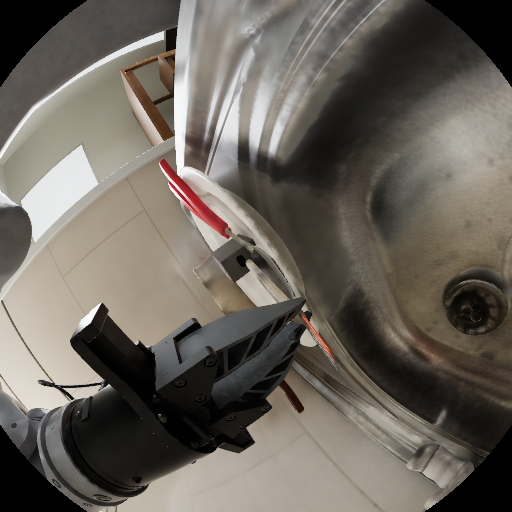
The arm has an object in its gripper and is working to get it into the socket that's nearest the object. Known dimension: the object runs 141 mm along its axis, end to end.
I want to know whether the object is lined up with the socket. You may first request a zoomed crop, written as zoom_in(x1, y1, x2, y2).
zoom_in(210, 210, 310, 310)
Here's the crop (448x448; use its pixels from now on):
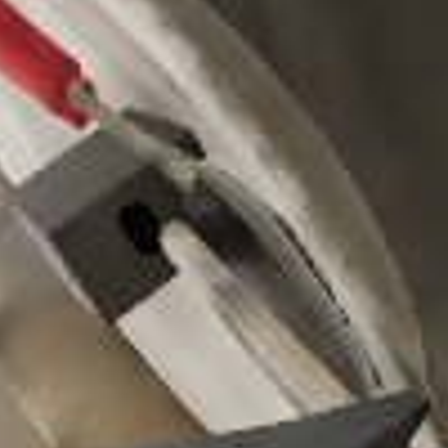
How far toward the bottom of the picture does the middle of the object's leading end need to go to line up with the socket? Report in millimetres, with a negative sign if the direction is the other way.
1.7
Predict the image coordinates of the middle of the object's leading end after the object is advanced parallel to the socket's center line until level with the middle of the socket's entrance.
(147, 222)
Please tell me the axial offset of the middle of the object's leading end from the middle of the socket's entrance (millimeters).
18.9
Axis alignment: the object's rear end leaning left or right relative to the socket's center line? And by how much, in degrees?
10° left
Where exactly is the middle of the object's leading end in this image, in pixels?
(181, 245)
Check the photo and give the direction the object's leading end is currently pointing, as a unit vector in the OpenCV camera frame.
[-0.29, -0.28, 0.91]
